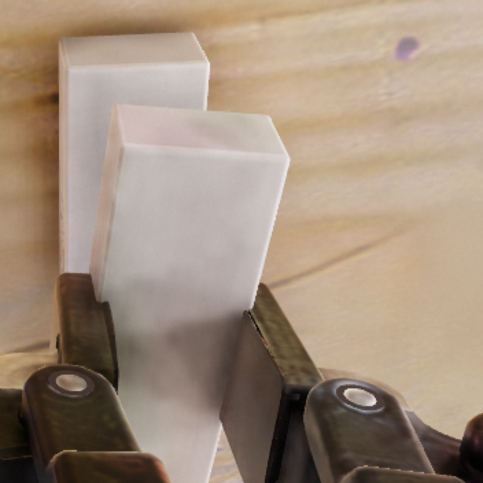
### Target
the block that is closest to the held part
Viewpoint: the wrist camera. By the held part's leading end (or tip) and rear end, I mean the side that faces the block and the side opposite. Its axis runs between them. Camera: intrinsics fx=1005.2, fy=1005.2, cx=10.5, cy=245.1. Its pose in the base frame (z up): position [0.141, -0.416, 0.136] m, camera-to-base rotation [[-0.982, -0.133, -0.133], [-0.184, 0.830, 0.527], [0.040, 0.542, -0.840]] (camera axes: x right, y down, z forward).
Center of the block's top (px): [130, 253]
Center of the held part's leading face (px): [154, 305]
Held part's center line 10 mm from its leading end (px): [160, 341]
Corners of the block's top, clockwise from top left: [63, 68], [213, 62], [184, 401], [63, 407]
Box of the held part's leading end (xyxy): [61, 101, 270, 466]
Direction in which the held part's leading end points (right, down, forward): [0.01, -0.54, 0.84]
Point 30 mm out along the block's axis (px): [156, 354]
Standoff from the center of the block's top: 17 mm
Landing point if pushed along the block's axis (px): [139, 252]
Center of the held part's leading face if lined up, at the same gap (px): [144, 306]
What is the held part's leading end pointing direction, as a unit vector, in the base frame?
[-0.05, 0.00, -1.00]
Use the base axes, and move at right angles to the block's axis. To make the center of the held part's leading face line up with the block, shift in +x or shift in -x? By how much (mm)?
2 mm +x
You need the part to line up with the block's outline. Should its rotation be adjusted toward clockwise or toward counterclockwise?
It should be adjusted toward counterclockwise.
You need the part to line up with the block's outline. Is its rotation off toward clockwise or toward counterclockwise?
It's off toward clockwise.
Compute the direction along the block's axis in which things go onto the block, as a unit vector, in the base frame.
[0.00, 0.00, -1.00]
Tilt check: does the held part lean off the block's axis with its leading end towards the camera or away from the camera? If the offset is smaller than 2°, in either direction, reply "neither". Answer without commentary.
neither
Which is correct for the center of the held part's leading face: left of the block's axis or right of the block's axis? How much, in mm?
2 mm right
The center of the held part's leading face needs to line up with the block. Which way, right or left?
Left
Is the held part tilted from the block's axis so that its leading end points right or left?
Right
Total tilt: 3°
